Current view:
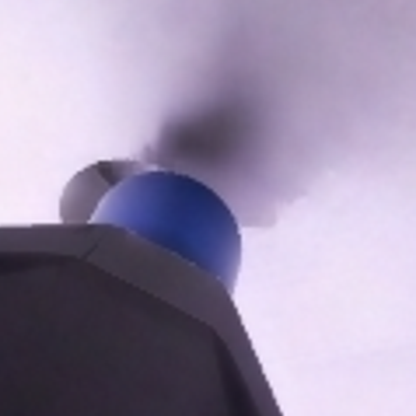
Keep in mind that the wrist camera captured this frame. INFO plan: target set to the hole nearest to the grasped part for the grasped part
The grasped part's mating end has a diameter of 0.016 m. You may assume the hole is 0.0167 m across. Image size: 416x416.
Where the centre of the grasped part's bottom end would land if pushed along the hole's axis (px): (177, 196)
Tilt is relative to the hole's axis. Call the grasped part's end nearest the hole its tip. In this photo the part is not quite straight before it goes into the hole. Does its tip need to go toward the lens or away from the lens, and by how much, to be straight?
Toward the lens, 16°
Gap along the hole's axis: 8 mm
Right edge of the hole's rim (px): (204, 242)
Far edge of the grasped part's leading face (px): (146, 307)
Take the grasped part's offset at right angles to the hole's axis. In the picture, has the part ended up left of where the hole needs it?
No
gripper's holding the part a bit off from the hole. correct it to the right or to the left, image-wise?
to the left
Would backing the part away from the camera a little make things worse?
No
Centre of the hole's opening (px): (131, 221)
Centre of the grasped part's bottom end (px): (166, 241)
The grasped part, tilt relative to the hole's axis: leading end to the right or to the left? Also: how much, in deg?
Right, 4°
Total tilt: 16°
